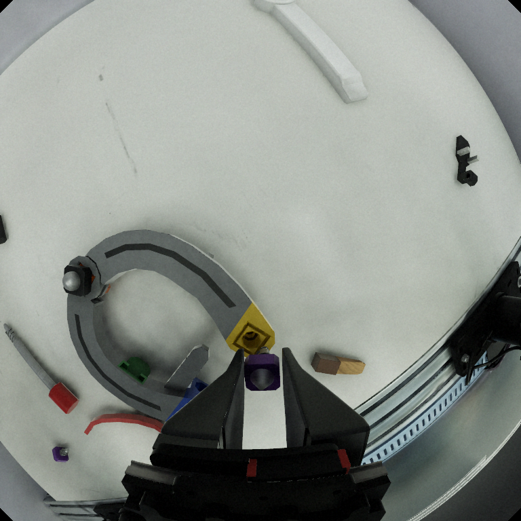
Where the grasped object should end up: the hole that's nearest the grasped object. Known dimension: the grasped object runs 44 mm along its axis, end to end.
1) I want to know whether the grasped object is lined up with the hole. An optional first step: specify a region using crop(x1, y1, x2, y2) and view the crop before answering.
crop(210, 300, 310, 400)
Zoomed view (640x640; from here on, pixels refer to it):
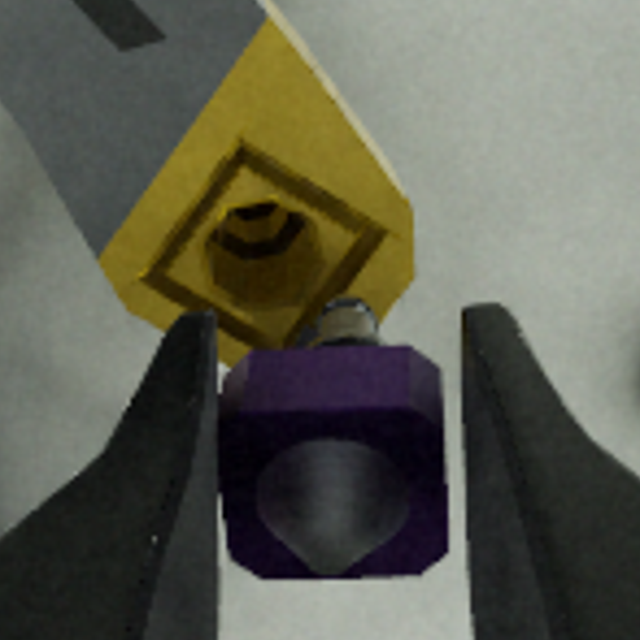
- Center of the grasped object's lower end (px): (346, 312)
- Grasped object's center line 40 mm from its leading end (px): (329, 538)
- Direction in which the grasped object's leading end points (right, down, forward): [0.05, -0.19, 0.98]
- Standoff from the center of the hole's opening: 2.2 mm
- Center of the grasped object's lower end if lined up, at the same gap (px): (262, 262)
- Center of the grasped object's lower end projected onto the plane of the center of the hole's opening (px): (344, 305)
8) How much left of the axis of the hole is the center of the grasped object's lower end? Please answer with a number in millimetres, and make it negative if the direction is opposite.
-7.8
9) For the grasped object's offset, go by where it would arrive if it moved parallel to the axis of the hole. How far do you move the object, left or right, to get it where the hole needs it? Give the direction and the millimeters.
7.8 mm left
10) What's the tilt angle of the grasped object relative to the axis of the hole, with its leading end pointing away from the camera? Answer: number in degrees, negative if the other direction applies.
-7
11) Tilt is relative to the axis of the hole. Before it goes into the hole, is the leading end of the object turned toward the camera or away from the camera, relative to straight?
toward
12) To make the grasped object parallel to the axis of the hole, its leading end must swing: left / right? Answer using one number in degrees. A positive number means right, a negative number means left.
-10
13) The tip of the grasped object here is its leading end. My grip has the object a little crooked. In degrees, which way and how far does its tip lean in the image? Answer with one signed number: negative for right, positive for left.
-10°
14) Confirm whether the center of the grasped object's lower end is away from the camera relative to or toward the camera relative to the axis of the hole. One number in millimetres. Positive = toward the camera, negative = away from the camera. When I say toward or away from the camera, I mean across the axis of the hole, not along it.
-8.0
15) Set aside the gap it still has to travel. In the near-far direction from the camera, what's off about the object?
It's too far from the camera.
